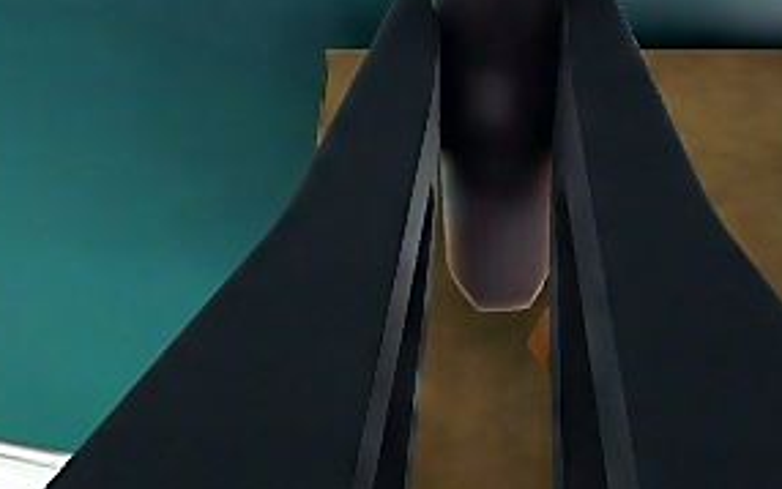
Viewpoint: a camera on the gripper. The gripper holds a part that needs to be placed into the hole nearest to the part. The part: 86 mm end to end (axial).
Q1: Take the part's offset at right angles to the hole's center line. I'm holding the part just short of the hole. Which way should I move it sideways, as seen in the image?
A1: Right.

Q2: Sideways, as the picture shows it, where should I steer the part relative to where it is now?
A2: Further right

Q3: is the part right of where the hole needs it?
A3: no
